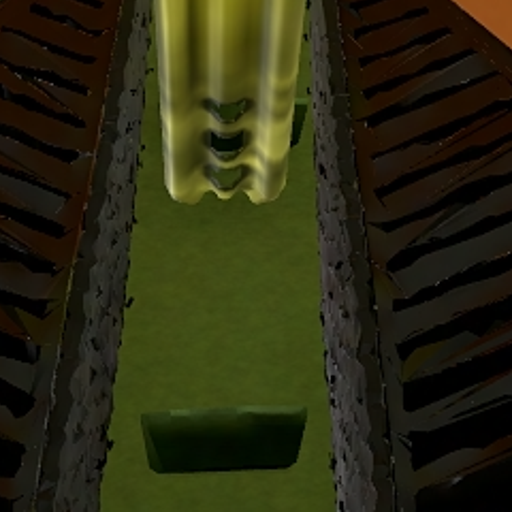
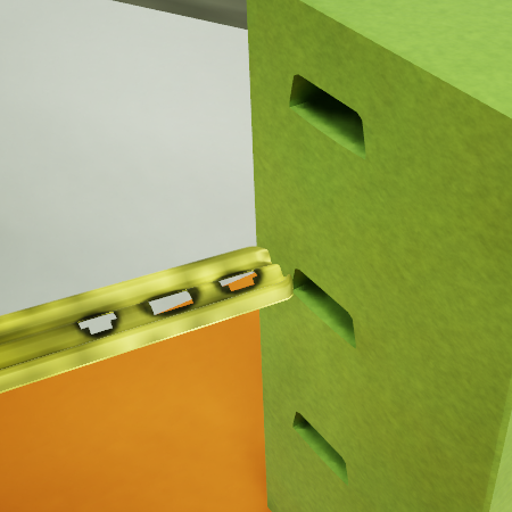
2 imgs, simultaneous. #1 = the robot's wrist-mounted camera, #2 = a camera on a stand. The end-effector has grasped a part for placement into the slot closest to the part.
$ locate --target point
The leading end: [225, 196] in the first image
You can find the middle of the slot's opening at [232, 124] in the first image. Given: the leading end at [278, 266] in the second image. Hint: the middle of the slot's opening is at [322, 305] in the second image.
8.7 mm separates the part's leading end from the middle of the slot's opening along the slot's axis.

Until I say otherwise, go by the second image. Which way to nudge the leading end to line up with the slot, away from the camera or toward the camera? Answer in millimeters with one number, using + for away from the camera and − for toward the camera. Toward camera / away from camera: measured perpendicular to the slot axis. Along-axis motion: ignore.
9

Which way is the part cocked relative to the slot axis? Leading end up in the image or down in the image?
down

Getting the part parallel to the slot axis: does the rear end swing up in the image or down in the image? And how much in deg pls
down, 7°

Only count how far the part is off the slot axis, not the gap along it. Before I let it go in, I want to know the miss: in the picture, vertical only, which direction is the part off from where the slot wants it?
Up
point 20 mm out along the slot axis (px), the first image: [218, 51]
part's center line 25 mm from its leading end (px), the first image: [227, 122]
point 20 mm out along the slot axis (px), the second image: [220, 355]
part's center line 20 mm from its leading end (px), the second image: [156, 303]
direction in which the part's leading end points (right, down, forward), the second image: [0.80, -0.25, 0.54]
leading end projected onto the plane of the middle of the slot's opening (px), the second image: [323, 246]
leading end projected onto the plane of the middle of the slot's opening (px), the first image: [231, 224]

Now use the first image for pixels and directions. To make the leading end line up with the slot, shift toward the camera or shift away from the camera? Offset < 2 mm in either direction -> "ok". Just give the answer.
away

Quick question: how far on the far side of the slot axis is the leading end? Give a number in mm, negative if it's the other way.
-12

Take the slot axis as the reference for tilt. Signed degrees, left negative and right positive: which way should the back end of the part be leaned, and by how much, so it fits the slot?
-4°
